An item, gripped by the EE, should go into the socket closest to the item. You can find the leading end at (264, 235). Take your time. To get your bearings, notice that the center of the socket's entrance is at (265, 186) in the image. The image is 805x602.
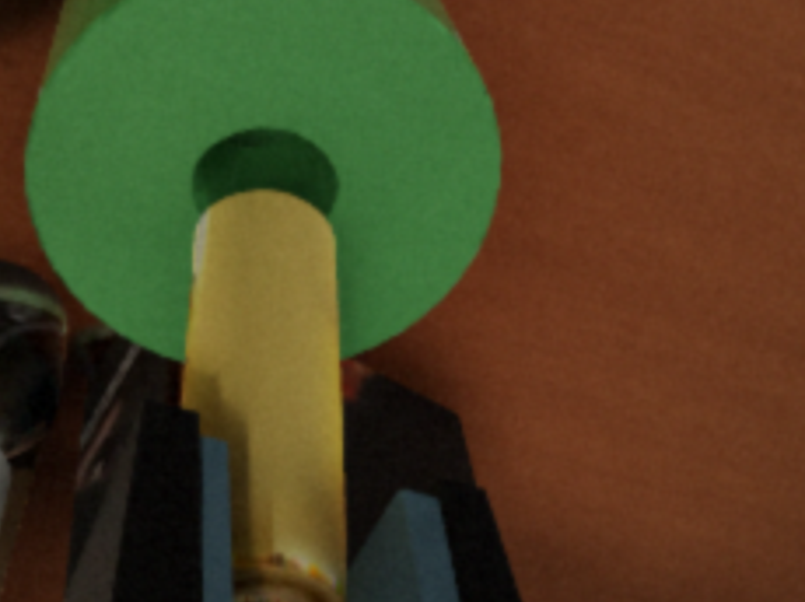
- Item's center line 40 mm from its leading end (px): (256, 563)
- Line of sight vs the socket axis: 29°
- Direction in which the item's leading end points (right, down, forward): [0.05, -0.81, 0.59]
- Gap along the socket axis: 17.6 mm
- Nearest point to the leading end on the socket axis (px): (273, 266)
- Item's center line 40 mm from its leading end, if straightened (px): (291, 508)
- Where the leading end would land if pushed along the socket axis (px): (256, 157)
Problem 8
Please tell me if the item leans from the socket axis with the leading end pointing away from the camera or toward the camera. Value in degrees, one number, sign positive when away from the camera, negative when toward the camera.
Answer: -9
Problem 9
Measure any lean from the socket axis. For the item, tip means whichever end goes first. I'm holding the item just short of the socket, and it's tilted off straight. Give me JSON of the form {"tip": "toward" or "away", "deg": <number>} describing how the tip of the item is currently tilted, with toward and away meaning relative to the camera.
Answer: {"tip": "toward", "deg": 9}
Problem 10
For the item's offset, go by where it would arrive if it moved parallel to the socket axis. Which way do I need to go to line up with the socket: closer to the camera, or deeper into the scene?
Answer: Deeper into the scene.
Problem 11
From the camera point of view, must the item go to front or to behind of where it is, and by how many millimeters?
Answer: To behind, 3.9 mm
